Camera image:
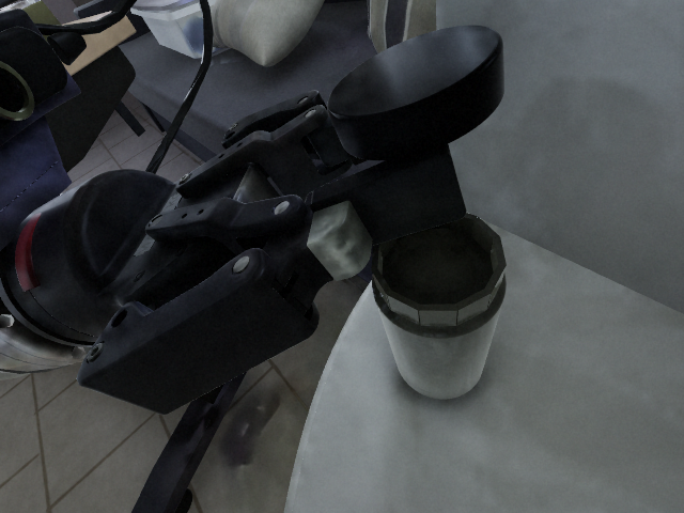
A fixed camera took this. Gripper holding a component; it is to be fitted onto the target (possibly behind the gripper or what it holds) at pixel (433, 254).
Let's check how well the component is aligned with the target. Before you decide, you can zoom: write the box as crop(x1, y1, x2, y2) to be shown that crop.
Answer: crop(260, 0, 630, 370)
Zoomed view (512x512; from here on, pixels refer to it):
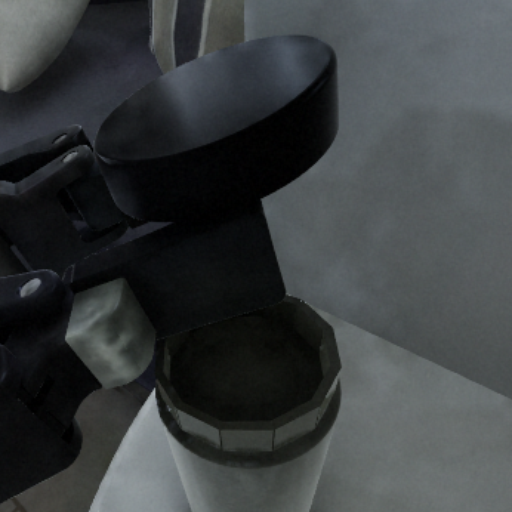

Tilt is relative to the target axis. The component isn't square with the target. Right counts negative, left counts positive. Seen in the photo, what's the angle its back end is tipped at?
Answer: 9°

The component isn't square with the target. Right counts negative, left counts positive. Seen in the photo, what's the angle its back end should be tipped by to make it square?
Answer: -9°

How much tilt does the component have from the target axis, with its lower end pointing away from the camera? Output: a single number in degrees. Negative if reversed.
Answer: -4

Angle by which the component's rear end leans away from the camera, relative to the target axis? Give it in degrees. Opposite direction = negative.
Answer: 4

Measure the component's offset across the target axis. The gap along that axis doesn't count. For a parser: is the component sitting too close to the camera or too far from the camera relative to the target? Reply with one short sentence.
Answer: It is too far from the camera.

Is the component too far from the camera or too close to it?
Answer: Too far from the camera, by 28 mm.
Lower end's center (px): [215, 154]
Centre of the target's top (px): [240, 351]
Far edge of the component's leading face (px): [214, 109]
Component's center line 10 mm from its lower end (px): [203, 104]
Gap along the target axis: 31 mm
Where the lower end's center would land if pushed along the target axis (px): [223, 265]
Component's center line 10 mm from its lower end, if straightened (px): [211, 104]
